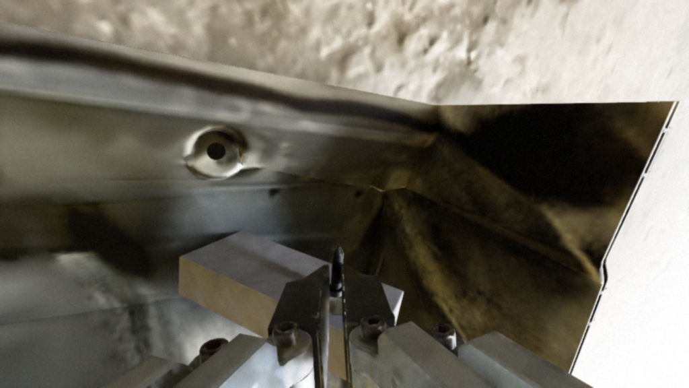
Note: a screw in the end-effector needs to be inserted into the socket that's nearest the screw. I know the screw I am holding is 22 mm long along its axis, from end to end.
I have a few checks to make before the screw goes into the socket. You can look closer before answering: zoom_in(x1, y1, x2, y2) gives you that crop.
zoom_in(270, 230, 380, 340)
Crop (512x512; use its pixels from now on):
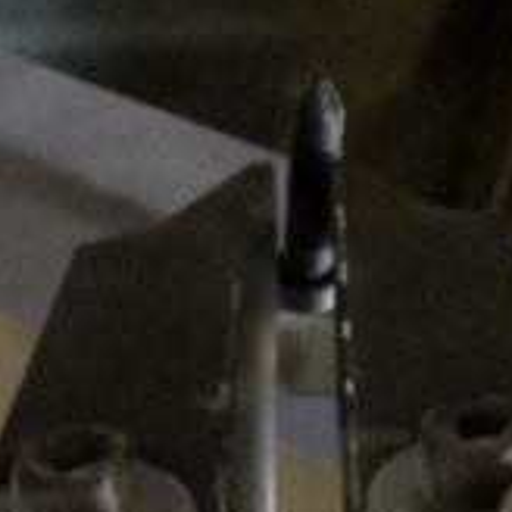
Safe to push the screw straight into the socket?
No. Swing the screw's rear end 6° right, pivoting on its leading end. Move the screw 6.6 mm to the near side. Then guide it straight in.
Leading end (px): [304, 292]
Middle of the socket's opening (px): [305, 348]
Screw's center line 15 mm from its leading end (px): [314, 148]
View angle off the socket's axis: 54°
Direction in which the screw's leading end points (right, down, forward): [-0.07, 0.96, 0.28]
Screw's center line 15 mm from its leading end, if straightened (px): [330, 149]
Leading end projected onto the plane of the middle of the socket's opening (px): [302, 303]
